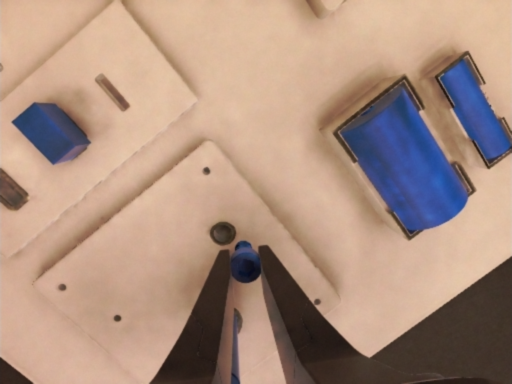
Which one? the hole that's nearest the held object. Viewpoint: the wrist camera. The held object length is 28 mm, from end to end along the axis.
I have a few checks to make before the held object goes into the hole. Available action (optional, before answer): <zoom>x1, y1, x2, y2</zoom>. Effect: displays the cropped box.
<zoom>190, 190, 290, 290</zoom>
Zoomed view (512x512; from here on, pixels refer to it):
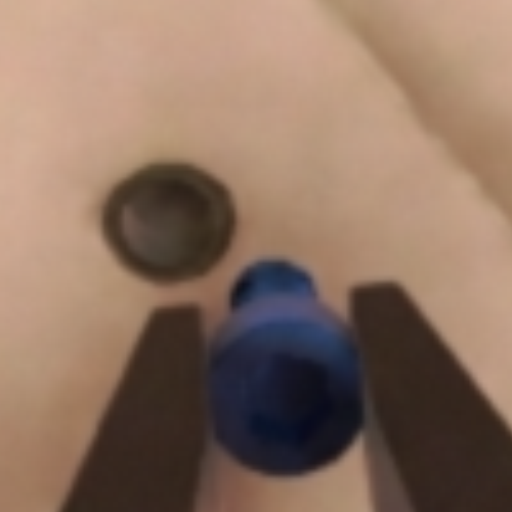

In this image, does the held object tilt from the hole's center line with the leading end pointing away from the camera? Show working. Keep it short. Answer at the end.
Leading end at (273, 299)
20 mm back along its center line: (284, 365)
If it were straight, that would be at (286, 396)
The difference has a component of 30.1 px toward the camera
At about 11.18 px/mm, that's 30.1 / 11.18 = 2.7 mm
Its back end leans asin(2.7 / 20) = 8° that way, so its leading end points away from the camera
Answer: yes

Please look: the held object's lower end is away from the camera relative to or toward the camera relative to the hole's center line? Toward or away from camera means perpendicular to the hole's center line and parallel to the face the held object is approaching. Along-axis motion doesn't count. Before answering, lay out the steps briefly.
Leading end at (273, 299), hole at (169, 224)
Gap along the axis ≈ 3.4 mm
Pushed straight in, it lands at (271, 285)
Its miss has a component of 68.2 px away from the camera
Scale that way ≈ 9.82 px/mm
Offset = 68.2 / 9.82 = 6.9 mm
Answer: away

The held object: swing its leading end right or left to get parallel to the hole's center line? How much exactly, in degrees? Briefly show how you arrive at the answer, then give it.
Leading end at (273, 299)
20 mm back along its center line: (284, 365)
If it were straight, that would be at (286, 396)
The difference has a component of 0.6 px left
At about 12.16 px/mm, that's 0.6 / 12.16 = 0.0 mm
Its back end leans asin(0.0 / 20) = 0° that way
Answer: 0°
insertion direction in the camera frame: [-0.09, -0.23, 0.97]
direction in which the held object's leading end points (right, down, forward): [-0.08, -0.10, 0.99]
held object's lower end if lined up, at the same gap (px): (168, 237)
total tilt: 8°
